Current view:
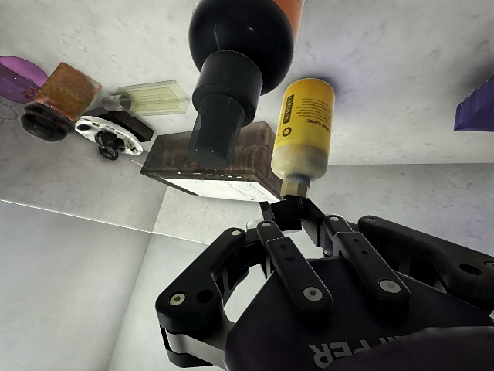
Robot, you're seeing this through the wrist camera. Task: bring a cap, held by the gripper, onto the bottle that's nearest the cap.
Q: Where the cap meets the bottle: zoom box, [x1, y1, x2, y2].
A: [240, 170, 340, 270]
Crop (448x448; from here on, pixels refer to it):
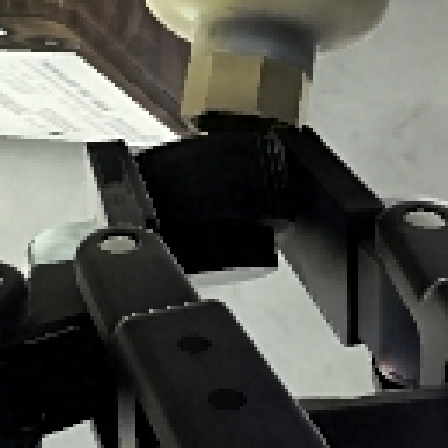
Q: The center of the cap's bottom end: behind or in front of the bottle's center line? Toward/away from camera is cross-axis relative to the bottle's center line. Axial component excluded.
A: In front
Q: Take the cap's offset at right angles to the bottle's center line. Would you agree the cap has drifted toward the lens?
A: Yes
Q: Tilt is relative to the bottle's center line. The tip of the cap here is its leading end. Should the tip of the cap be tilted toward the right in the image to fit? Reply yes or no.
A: yes
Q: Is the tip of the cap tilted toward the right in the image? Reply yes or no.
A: no
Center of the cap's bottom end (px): [200, 157]
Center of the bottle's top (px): [241, 128]
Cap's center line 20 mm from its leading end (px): [220, 274]
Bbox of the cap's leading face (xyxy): [121, 131, 281, 178]
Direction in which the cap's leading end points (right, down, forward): [-0.10, -0.93, 0.36]
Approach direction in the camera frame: [0.20, -0.93, 0.30]
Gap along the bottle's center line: 8.0 mm
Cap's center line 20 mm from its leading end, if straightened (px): [182, 273]
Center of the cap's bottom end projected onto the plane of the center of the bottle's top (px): [207, 112]
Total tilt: 18 deg
